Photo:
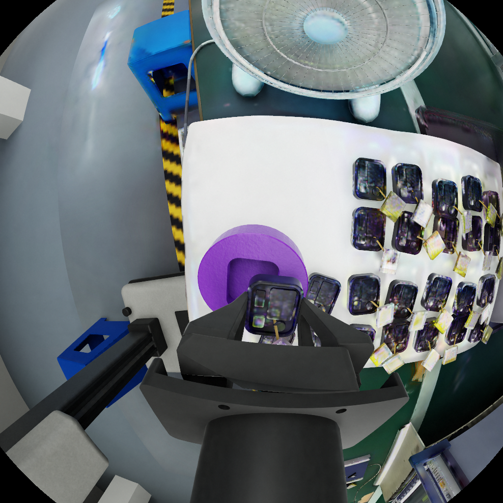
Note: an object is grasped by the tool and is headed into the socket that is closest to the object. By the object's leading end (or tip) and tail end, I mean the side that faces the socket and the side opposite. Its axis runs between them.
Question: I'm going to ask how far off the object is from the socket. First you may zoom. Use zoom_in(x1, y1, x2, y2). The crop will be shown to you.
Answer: zoom_in(180, 160, 370, 350)
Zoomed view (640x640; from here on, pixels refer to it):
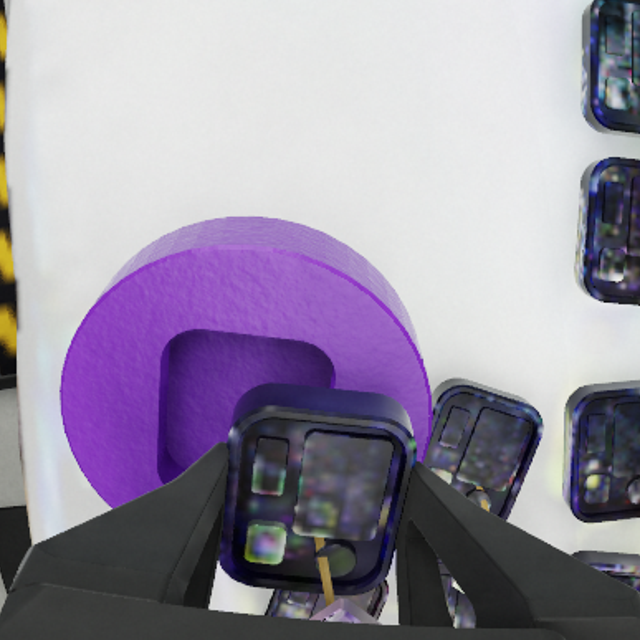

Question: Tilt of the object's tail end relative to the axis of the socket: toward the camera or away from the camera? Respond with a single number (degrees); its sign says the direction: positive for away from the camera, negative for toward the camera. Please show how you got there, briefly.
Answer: If it were straight, the object would be seen about 36° from end-on
It's seen about 33° from end-on
Its tail end leans 36 - 33 = 3° toward the camera, so its leading end points away from the camera
So: -3

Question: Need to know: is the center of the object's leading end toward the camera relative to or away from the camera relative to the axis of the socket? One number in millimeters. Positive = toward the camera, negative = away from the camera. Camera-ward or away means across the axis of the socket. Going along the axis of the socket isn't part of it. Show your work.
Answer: Leading end at (313, 479), socket at (242, 427)
Gap along the axis ≈ 17.4 mm
Pushed straight in, it lands at (314, 438)
Its miss has a component of 4.9 px away from the camera
Scale that way ≈ 3.32 px/mm
Offset = 4.9 / 3.32 = 1.5 mm
So: -1.5

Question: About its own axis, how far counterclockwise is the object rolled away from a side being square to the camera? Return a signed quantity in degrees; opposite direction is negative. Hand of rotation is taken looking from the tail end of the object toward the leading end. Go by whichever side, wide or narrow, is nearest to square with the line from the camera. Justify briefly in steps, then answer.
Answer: Across its leading end, its midline runs from (227, 470) to (397, 487)
Square to the camera, that would run from (227, 480) to (398, 477)
So it's rolled about 8° clockwise
So: -8

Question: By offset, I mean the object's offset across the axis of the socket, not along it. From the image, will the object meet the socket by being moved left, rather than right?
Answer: Yes

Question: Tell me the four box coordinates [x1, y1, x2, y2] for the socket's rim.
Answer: [156, 324, 341, 515]

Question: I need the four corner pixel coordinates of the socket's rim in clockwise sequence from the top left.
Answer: (161, 324), (341, 345), (312, 515), (156, 495)

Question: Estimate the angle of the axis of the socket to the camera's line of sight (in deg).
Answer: 33 degrees

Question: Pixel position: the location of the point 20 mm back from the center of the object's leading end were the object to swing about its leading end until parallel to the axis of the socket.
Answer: (311, 535)
